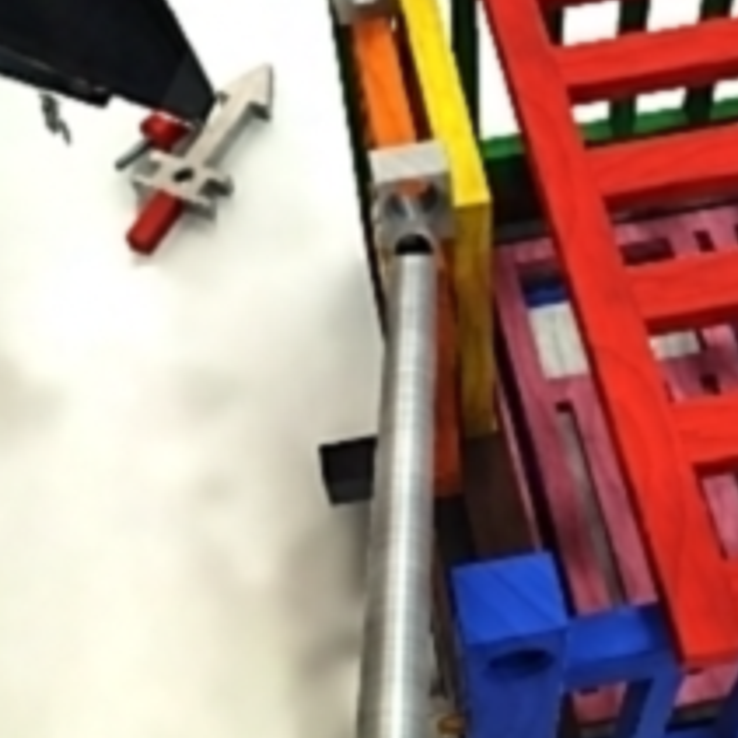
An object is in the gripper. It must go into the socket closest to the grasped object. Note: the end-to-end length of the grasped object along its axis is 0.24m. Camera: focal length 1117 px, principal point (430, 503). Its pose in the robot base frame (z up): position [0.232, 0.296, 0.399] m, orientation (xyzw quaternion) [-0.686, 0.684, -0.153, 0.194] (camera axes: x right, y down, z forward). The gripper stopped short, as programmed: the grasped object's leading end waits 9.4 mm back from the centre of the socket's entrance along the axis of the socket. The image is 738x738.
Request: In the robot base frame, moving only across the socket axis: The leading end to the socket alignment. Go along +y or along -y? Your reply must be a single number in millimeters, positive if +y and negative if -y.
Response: -1.3

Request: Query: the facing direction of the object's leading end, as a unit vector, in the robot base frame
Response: [0.96, 0.02, -0.27]

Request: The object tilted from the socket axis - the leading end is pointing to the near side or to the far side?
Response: Far side

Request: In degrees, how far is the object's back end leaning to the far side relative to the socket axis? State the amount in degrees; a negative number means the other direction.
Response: -16

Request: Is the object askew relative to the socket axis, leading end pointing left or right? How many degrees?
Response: Right, 8°

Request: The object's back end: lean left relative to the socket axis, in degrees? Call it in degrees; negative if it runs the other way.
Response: +8

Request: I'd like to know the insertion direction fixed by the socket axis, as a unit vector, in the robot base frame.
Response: [0.98, 0.19, -0.01]

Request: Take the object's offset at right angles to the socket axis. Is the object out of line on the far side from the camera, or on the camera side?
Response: On the camera side, 3.7 mm.

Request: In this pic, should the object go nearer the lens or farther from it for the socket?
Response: Farther
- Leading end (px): (415, 230)
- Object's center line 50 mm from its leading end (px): (406, 424)
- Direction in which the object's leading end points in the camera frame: [0.02, -0.72, 0.69]
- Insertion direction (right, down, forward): [-0.17, -0.86, 0.48]
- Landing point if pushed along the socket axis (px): (406, 191)
